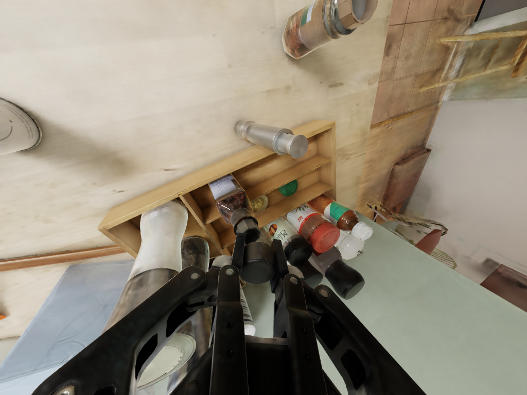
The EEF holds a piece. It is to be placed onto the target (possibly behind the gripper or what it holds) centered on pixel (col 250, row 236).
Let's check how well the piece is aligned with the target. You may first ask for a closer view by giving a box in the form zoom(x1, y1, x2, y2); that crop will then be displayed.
zoom(200, 200, 300, 300)
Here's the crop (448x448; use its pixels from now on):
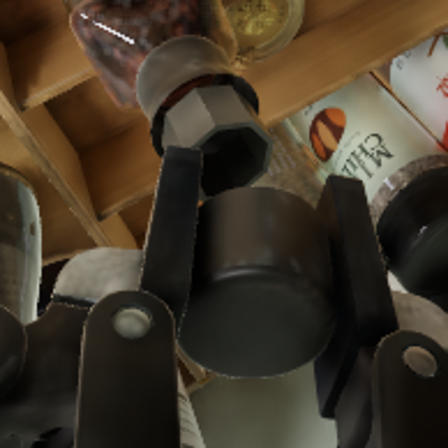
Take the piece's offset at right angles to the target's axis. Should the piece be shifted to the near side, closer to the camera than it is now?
No
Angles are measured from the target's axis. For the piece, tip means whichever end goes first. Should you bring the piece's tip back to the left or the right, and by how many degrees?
The left, 21°
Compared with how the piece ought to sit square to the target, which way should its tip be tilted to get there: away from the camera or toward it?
Toward it
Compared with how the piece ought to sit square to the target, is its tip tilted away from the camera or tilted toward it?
Away from the camera
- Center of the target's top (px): [227, 162]
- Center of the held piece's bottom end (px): [255, 241]
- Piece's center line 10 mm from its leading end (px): [254, 286]
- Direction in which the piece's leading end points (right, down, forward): [-0.03, -0.46, 0.89]
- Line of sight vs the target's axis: 46°
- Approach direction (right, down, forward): [-0.41, -0.44, 0.80]
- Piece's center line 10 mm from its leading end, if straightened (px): [277, 282]
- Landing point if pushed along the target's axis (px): [210, 156]
